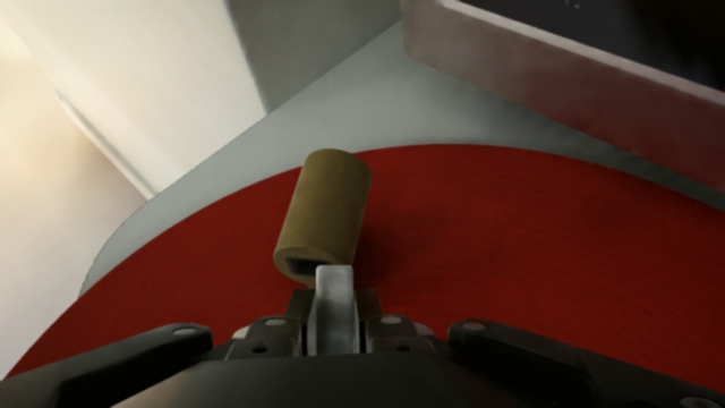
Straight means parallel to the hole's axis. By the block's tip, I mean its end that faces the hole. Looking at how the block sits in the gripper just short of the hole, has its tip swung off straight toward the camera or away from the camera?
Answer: Its tip has swung 5° toward the camera.

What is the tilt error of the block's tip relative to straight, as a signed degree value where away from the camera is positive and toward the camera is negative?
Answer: -5°

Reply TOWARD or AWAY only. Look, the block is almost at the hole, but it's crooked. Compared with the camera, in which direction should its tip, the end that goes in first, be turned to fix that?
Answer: AWAY

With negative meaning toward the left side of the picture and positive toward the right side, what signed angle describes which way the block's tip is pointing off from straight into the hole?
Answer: -13°

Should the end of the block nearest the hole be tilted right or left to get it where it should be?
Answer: right

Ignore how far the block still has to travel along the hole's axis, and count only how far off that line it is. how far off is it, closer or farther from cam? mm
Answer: closer, 10.0 mm

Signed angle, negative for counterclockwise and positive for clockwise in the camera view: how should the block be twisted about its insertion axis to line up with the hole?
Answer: -11°

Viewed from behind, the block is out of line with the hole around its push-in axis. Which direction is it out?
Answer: Clockwise

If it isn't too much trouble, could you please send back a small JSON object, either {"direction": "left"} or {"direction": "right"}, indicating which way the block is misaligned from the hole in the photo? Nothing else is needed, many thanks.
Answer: {"direction": "right"}

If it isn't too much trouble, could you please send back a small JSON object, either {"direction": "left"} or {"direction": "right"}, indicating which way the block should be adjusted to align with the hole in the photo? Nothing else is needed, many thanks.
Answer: {"direction": "left"}
